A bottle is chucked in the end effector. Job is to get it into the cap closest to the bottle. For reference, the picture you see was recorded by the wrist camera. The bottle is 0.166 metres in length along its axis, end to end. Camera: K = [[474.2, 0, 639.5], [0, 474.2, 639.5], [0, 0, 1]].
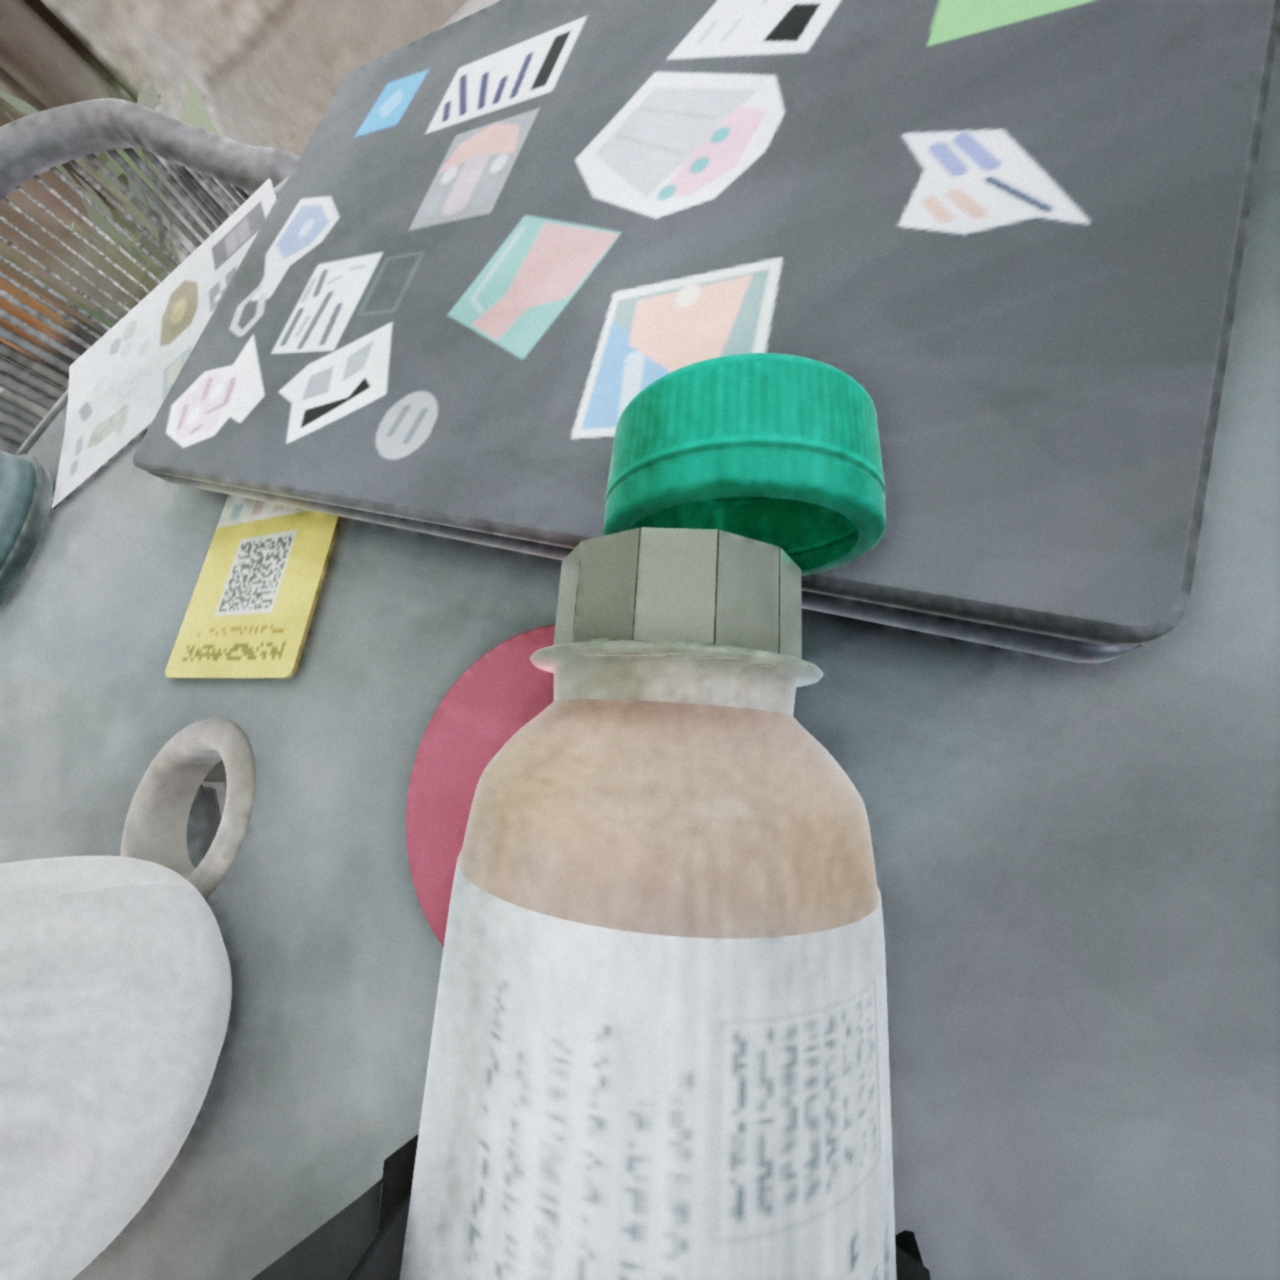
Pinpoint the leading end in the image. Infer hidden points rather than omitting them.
[678, 576]
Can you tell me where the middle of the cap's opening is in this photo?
[736, 546]
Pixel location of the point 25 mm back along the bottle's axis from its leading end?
[670, 744]
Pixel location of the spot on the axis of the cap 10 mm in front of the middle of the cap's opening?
[734, 610]
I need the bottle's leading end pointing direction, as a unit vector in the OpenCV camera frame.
[0.06, -0.98, 0.20]
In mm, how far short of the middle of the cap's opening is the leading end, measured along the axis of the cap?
5 mm
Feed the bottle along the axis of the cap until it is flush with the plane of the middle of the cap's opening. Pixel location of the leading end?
[680, 544]
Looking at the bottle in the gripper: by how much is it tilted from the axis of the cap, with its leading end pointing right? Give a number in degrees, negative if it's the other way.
0.4
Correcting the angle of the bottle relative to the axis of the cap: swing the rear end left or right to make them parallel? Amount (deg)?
0.4° right
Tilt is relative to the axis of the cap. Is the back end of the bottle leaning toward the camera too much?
Yes
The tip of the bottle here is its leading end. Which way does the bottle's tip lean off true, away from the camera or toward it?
Away
